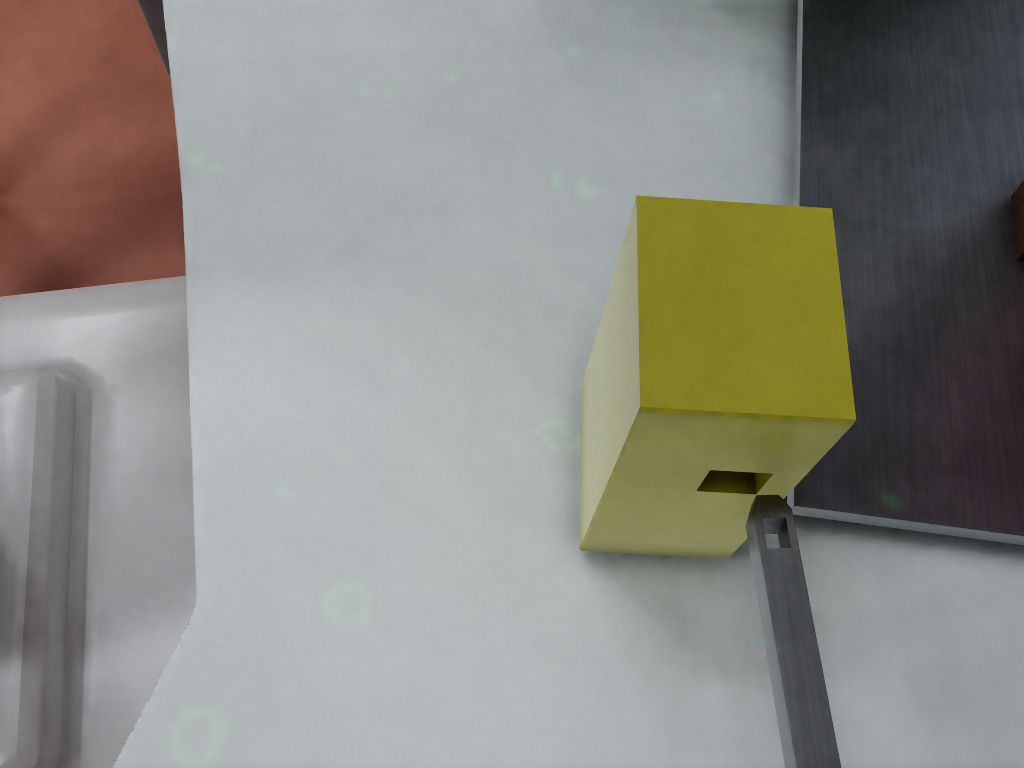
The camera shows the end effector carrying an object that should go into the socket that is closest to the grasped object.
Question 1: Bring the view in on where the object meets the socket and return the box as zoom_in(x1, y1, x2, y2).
zoom_in(690, 430, 920, 660)
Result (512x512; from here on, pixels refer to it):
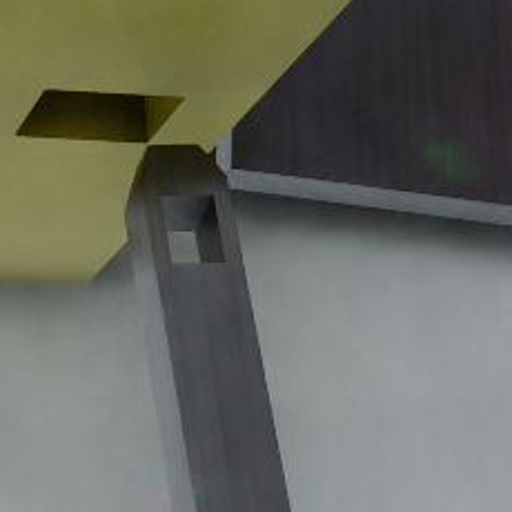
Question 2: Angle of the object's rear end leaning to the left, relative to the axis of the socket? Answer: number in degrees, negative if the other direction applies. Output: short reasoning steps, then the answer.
Leading end at [167, 155]
30 mm back along its center line: [223, 468]
If it were straight, that would be at [190, 479]
The difference has a component of 32.8 px to the right
At about 11.83 px/mm, that's 32.8 / 11.83 = 2.8 mm
Its rear end leans asin(2.8 / 30) = 5° that way, so its leading end points to the left
Answer: -5
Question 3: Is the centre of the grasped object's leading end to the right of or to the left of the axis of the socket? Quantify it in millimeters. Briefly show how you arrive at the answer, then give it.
Leading end at [167, 155], socket at [97, 117]
Gap along the axis ≈ 5.7 mm
Pushed straight in, it lands at [163, 97]
Its miss has a component of 66.7 px to the right
Scale that way ≈ 10.7 px/mm
Offset = 66.7 / 10.7 = 6.2 mm
Answer: 6.2 mm right
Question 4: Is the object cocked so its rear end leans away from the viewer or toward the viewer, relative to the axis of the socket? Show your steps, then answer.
If it were straight, the object would be seen about 71° from end-on
It's seen about 65° from end-on
Its rear end leans 71 - 65 = 6° toward the viewer, so its leading end points away from the viewer
Answer: toward
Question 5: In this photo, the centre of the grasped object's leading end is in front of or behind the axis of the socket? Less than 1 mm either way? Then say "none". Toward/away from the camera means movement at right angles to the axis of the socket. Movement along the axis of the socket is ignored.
in front
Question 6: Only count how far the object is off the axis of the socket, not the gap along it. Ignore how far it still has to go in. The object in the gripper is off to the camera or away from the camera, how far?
To the camera, 4.7 mm.
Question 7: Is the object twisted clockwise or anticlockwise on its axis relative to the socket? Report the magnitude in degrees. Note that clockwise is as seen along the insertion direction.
4° anticlockwise
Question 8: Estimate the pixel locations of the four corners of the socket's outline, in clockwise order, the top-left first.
[45, 89], [186, 97], [147, 143], [13, 136]
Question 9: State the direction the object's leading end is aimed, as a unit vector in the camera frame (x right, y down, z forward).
[-0.03, -0.84, 0.54]
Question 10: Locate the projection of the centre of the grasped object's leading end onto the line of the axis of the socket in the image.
[100, 173]
